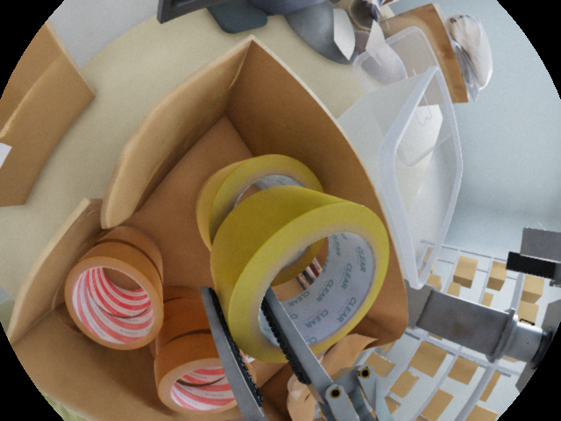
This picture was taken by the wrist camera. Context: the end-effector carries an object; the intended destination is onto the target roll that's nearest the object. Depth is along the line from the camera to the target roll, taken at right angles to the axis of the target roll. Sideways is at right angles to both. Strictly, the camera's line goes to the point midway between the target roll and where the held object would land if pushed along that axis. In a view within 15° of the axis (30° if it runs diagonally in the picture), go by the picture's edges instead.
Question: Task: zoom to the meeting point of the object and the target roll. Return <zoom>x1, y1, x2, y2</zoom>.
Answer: <zoom>50, 81, 390, 421</zoom>
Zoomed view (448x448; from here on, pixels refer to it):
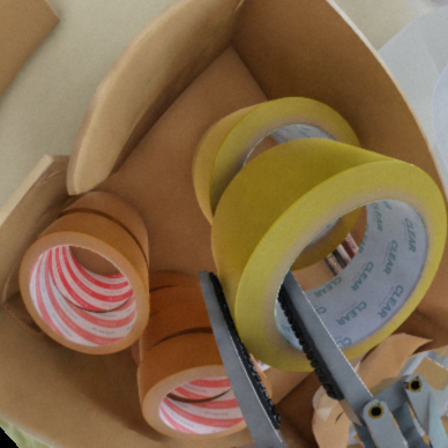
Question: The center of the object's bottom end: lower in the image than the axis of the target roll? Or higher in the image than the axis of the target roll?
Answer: lower
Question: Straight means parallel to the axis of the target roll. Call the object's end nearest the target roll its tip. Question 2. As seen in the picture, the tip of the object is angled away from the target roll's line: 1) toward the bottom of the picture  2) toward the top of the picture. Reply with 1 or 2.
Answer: 2
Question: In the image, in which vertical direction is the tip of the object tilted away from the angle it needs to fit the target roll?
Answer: Up
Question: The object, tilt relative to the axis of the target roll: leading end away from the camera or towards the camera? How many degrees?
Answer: away, 1.8°
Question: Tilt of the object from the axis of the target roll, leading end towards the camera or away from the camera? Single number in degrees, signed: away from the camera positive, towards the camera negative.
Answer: 1.8
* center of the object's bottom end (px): (306, 232)
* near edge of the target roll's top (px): (219, 146)
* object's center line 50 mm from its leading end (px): (351, 275)
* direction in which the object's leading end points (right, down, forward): [-0.42, -0.24, 0.87]
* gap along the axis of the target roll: 15.2 mm
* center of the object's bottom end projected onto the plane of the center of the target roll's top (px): (294, 225)
